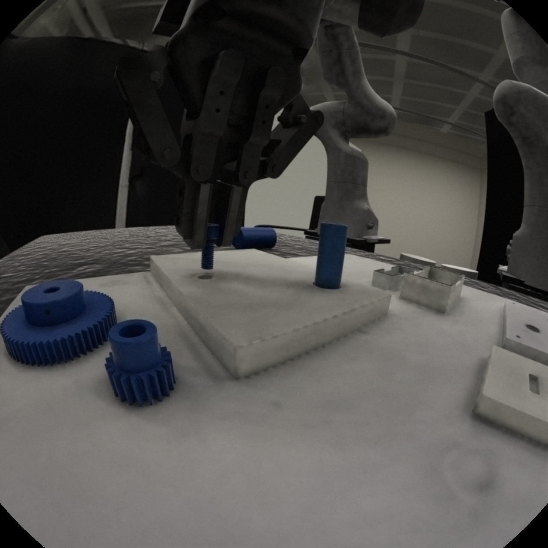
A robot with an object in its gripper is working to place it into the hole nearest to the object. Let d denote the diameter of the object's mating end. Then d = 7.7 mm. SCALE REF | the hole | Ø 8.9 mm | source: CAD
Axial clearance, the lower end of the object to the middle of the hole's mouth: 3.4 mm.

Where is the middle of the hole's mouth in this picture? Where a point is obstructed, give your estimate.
(205, 276)
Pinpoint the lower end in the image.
(207, 268)
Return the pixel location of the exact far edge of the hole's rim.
(205, 274)
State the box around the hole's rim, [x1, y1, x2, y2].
[197, 274, 212, 279]
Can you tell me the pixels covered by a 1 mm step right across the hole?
1.7
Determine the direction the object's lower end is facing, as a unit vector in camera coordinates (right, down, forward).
[-0.10, 0.96, 0.27]
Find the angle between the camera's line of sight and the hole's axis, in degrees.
74°
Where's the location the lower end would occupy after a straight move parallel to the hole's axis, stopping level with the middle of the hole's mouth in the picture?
(207, 273)
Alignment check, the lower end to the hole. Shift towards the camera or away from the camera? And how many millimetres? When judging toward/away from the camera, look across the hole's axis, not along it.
towards, 7 mm
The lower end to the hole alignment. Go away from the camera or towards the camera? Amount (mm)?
towards, 7 mm
